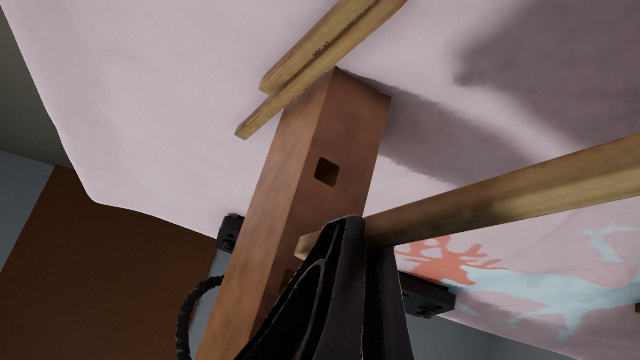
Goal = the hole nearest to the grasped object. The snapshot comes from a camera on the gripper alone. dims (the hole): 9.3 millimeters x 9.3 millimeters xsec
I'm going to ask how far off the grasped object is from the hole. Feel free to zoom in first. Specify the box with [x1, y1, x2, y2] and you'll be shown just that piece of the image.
[190, 210, 320, 340]
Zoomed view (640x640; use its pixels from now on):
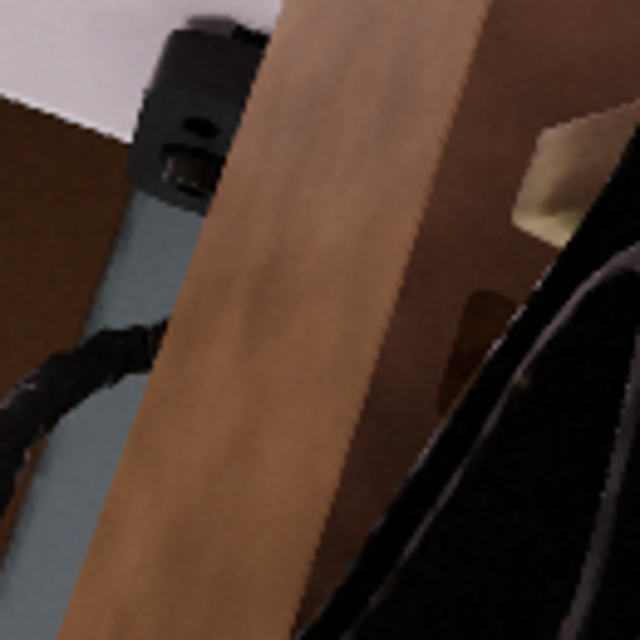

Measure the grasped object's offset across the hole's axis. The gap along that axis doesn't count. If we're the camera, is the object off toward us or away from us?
toward us

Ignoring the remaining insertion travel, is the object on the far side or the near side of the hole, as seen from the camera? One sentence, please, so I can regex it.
It is on the near side.

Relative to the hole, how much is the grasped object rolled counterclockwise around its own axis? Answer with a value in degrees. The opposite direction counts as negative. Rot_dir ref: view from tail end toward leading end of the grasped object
-3

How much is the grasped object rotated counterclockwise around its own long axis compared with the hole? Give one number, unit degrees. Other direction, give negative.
-3

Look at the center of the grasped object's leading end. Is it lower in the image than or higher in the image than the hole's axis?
Higher

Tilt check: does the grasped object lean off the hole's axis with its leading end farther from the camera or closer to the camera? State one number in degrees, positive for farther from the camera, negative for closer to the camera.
0

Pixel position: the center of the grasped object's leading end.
[564, 197]

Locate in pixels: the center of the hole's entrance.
[510, 372]

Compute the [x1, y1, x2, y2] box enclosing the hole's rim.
[431, 282, 586, 462]

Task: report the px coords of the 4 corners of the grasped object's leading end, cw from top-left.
[537, 127], [623, 172], [590, 268], [502, 224]

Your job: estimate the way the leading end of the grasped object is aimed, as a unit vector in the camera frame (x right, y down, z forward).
[-0.50, 0.24, 0.83]

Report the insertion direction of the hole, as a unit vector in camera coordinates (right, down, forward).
[-0.50, 0.26, 0.83]

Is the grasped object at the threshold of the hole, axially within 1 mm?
No

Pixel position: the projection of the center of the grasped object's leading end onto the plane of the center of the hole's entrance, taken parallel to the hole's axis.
[440, 234]

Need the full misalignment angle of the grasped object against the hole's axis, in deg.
1°
